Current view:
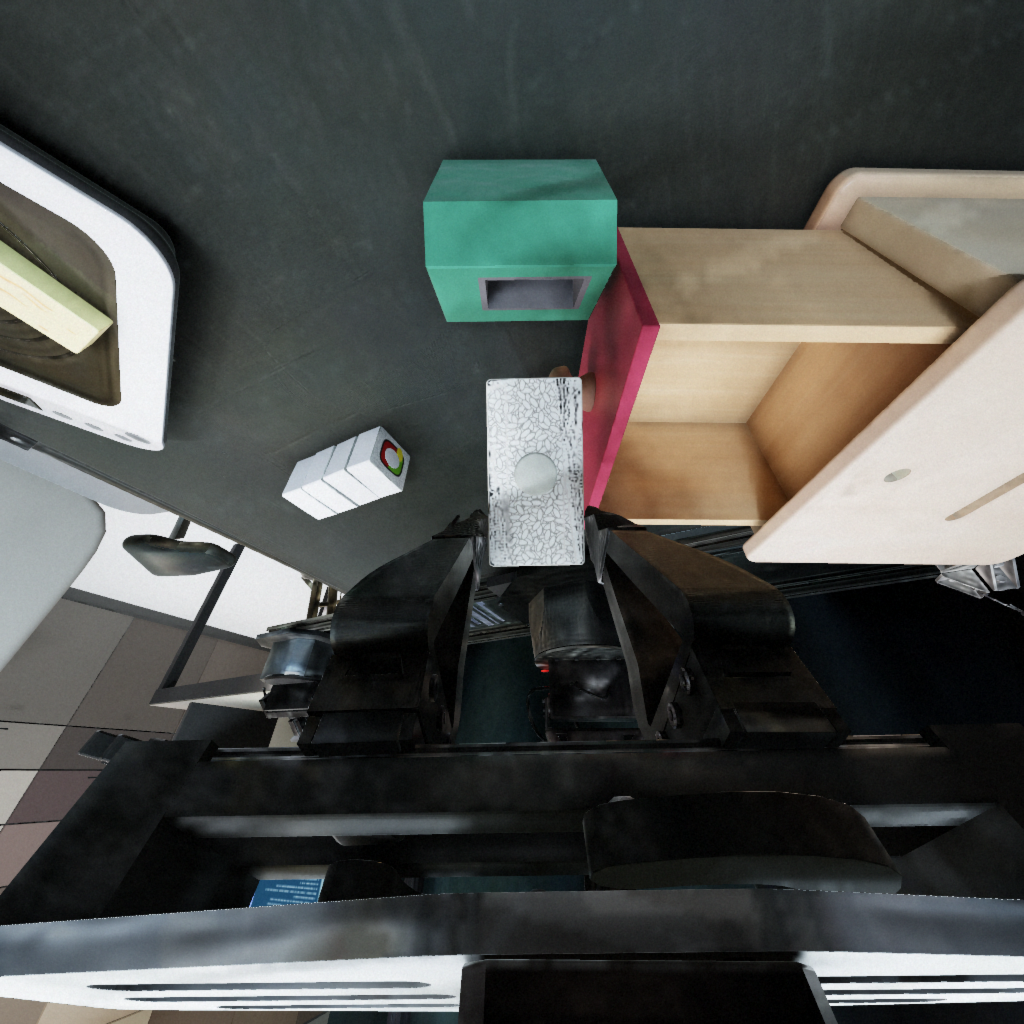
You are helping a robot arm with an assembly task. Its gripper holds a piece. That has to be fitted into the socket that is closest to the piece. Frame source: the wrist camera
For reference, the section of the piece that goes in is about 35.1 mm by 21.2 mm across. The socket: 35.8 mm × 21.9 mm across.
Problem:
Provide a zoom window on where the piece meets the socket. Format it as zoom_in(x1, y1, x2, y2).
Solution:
zoom_in(350, 240, 790, 680)
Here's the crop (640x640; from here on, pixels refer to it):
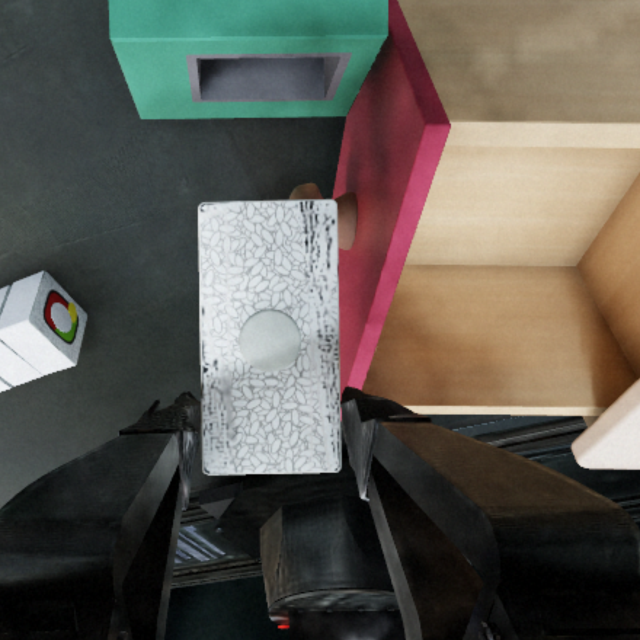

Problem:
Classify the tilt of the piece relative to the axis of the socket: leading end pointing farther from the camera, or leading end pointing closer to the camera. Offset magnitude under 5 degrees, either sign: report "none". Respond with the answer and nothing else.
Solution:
none

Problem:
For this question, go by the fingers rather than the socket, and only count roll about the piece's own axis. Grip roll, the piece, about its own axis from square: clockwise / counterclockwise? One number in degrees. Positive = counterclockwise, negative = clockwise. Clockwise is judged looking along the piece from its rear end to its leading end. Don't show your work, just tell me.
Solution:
0.3

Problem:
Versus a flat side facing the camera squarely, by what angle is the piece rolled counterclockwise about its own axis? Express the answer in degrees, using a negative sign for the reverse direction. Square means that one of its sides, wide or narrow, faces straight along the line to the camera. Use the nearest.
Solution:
-2.8
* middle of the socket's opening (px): [265, 79]
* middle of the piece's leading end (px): [265, 210]
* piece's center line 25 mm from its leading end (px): [267, 304]
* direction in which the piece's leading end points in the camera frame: [-0.02, -1.00, -0.10]
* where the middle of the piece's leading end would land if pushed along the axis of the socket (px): [263, 75]
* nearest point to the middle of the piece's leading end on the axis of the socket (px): [267, 212]
